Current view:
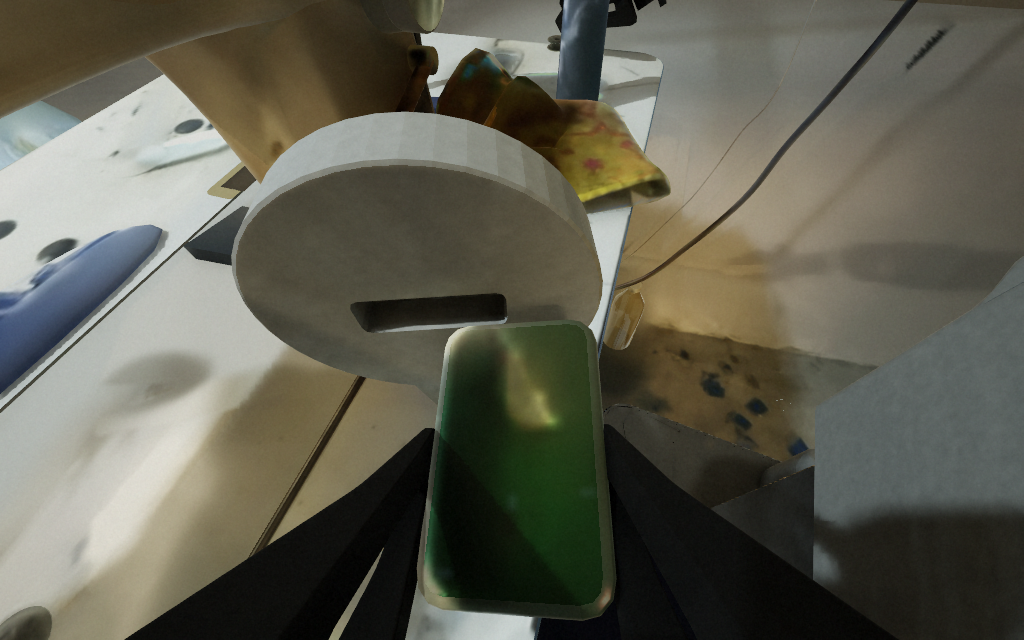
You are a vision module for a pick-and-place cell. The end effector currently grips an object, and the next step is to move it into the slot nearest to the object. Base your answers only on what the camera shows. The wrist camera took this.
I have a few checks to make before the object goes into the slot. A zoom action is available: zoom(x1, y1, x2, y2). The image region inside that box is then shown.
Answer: zoom(300, 50, 890, 640)
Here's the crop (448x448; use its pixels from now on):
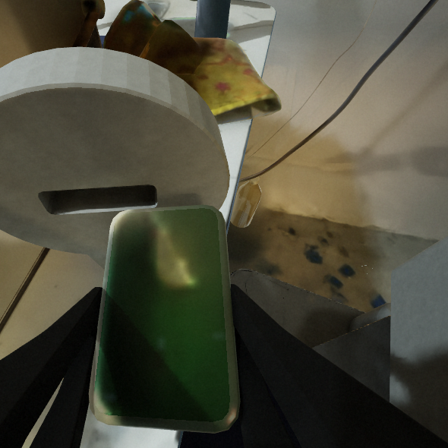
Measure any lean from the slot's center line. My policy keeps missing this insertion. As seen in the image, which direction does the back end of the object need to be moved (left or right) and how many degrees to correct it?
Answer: Right, 5 degrees
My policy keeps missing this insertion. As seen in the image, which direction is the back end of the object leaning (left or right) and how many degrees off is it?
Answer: Left, 5 degrees
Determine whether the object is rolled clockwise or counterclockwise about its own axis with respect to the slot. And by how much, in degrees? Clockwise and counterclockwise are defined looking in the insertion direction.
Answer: counterclockwise, 10 deg
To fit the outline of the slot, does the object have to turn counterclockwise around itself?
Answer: no
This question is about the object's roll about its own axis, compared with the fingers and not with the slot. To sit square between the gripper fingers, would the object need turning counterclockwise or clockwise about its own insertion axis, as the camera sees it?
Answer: Clockwise
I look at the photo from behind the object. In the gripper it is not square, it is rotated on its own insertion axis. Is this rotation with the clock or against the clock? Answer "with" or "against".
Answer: against
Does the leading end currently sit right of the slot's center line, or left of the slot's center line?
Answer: right
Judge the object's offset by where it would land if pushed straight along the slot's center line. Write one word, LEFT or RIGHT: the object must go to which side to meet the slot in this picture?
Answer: LEFT
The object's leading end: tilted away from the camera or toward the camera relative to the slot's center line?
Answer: toward
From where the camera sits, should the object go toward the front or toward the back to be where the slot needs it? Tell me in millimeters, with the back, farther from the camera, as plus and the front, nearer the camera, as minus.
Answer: +2 mm
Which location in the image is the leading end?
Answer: [167, 212]
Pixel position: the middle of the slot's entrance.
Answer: [100, 200]
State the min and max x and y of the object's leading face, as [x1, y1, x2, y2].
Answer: [118, 201, 216, 222]
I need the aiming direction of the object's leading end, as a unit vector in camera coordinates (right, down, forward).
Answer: [0.03, -0.87, 0.49]
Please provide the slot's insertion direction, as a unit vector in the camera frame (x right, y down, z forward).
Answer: [-0.06, -0.82, 0.57]
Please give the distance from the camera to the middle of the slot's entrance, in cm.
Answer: 13.6 cm
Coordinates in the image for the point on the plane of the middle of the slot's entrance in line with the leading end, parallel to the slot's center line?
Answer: [166, 196]
